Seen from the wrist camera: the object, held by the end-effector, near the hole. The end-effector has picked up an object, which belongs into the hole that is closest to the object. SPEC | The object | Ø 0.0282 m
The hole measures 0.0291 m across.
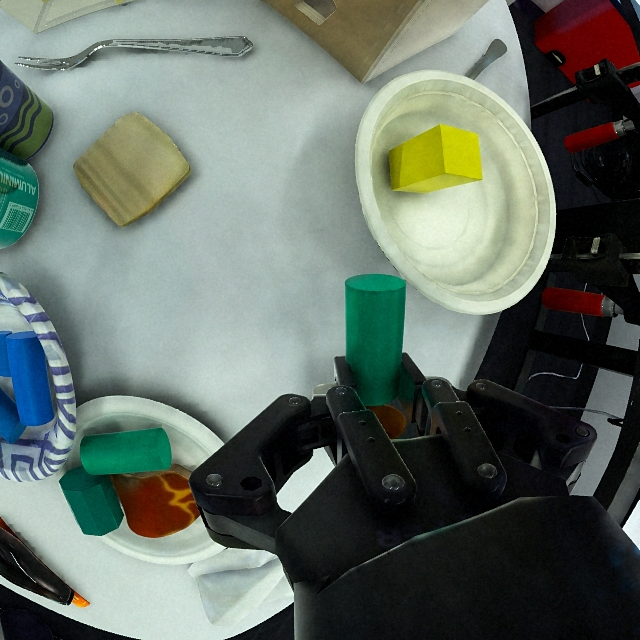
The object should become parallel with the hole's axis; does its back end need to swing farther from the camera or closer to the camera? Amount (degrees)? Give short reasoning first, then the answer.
Leading end at (372, 390)
50 mm back along its center line: (375, 301)
If it were straight, that would be at (376, 301)
The difference has a component of 0.5 px farther from the camera
At about 0.76 px/mm, that's 0.5 / 0.76 = 0.7 mm
Its back end leans asin(0.7 / 50) = 1° that way, so its leading end points closer to the camera
So: Closer, 1°

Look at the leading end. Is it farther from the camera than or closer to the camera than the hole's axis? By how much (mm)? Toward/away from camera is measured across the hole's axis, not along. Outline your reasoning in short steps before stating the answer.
Leading end at (372, 390), hole at (377, 421)
Gap along the axis ≈ 15.3 mm
Pushed straight in, it lands at (370, 412)
Its miss has a component of 8.7 px farther from the camera
Scale that way ≈ 1.18 px/mm
Offset = 8.7 / 1.18 = 7.4 mm
So: Farther, 7.4 mm
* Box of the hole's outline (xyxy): [350, 404, 404, 440]
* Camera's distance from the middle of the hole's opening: 18.0 cm
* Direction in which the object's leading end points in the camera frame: [0.04, 0.92, 0.39]
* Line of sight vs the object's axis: 55°
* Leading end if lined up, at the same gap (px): (379, 399)
